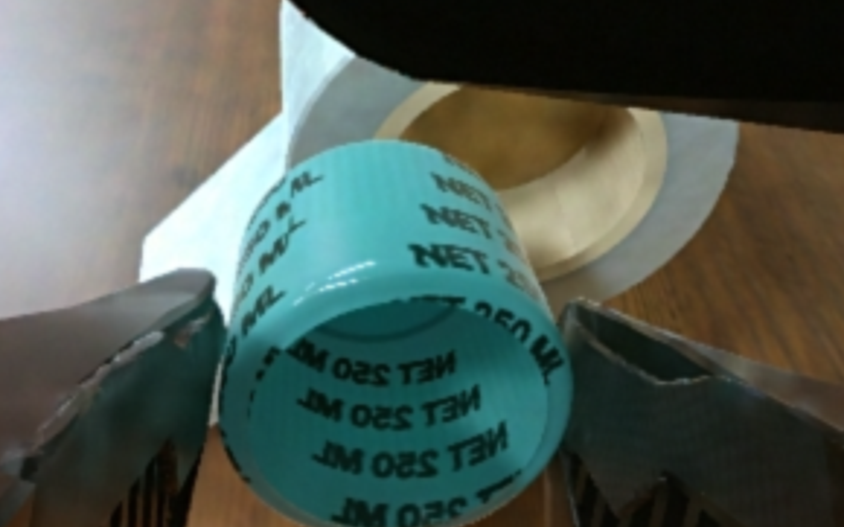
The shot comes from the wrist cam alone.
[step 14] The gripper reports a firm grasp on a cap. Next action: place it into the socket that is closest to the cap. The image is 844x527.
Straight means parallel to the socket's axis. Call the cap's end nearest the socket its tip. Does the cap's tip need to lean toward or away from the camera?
It needs to lean toward the camera.
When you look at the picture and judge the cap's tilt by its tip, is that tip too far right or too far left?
The tip is too far left.
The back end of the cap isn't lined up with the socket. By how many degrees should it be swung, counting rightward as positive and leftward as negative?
-2°
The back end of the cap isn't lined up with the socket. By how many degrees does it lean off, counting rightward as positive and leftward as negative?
+2°
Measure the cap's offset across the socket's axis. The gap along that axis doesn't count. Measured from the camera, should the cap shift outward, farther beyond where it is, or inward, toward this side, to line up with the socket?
Outward
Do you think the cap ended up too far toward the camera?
Yes
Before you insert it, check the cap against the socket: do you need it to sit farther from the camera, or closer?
Farther
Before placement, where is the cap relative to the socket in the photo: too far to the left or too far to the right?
It's too far to the left.
